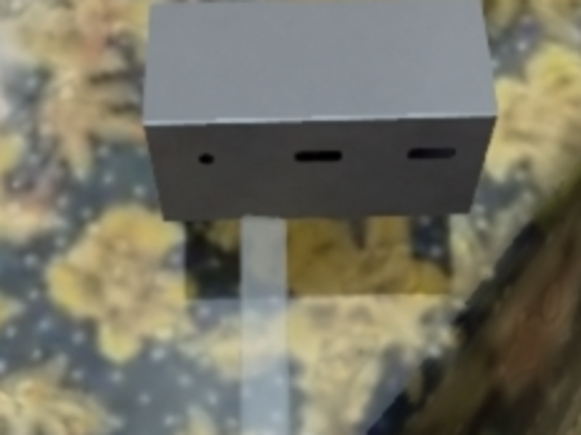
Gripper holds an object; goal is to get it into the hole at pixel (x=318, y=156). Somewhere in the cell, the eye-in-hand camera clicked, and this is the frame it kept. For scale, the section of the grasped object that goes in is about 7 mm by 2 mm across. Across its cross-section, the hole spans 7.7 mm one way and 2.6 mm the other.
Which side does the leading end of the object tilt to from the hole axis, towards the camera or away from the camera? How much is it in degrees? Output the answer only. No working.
0°
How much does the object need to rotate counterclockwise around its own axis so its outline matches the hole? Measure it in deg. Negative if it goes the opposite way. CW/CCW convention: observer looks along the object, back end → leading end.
11
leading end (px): (263, 218)
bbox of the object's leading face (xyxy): [240, 213, 285, 223]
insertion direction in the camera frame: [0.00, -0.89, 0.46]
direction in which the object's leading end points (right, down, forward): [-0.01, -0.89, 0.45]
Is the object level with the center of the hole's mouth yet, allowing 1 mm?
no
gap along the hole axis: 11.9 mm
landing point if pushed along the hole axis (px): (262, 157)
